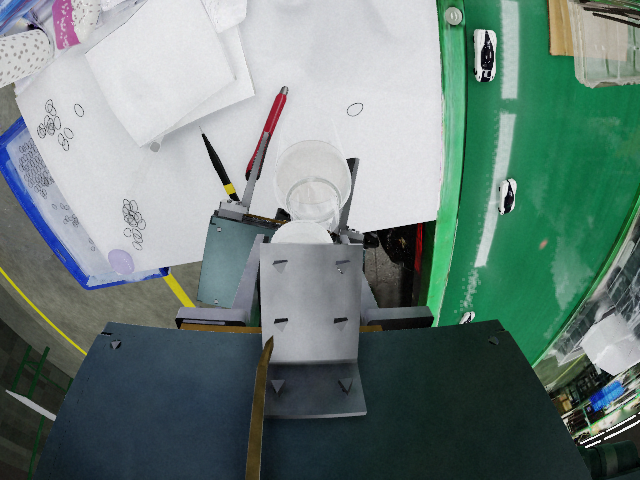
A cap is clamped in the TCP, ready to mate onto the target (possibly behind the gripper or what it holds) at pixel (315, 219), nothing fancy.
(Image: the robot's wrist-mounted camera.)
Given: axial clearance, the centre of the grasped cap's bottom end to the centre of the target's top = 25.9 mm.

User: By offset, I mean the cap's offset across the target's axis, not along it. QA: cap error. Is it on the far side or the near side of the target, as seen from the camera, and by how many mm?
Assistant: Far side, 1.8 mm
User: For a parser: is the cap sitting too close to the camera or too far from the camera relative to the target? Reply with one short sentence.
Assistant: It is too far from the camera.
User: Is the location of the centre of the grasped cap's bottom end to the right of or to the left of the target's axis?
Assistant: left
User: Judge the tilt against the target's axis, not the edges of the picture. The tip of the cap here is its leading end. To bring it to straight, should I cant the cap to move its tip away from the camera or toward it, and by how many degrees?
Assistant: Tip toward the camera, 13.1°
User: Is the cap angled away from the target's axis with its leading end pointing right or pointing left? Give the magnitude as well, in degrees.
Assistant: left, 0.9°
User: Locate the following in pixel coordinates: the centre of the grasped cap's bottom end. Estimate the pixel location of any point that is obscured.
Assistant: x=301, y=248
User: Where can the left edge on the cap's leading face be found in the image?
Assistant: x=270, y=250
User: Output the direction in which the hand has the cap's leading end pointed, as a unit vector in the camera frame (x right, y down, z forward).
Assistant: [-0.07, -0.46, 0.89]
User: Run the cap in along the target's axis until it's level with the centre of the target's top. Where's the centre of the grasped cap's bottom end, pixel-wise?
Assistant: x=301, y=222
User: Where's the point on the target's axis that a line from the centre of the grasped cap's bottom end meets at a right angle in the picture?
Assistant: x=316, y=245
